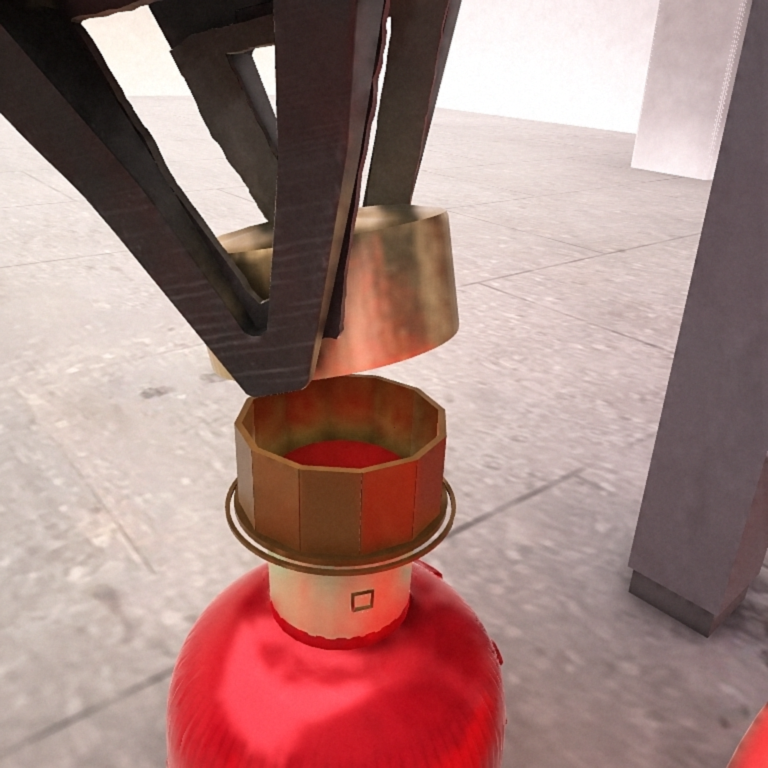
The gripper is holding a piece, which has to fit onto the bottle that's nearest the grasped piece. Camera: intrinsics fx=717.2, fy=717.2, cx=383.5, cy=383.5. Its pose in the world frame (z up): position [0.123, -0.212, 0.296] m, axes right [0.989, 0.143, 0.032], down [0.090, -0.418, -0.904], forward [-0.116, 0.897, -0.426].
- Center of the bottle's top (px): (343, 415)
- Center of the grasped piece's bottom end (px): (336, 344)
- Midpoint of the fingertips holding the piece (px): (326, 335)
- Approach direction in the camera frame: [-0.03, 0.90, 0.43]
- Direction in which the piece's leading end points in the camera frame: [0.16, 0.95, 0.29]
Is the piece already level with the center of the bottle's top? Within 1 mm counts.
No
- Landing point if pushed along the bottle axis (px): (336, 410)
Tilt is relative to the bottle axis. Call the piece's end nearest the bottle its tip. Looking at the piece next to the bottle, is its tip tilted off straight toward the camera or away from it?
Its tip is tilted off toward the camera.
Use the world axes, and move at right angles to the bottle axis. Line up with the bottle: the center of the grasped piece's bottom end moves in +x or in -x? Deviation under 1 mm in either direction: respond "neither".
+x
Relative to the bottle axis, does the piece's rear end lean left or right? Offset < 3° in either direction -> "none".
Left
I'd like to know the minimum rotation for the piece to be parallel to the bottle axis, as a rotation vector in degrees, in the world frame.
[7, 12, 0]
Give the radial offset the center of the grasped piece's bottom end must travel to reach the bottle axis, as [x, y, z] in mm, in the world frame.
[1.7, -1.8, 0.0]
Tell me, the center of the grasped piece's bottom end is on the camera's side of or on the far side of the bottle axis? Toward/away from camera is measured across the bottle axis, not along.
Far side
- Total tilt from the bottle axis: 14°
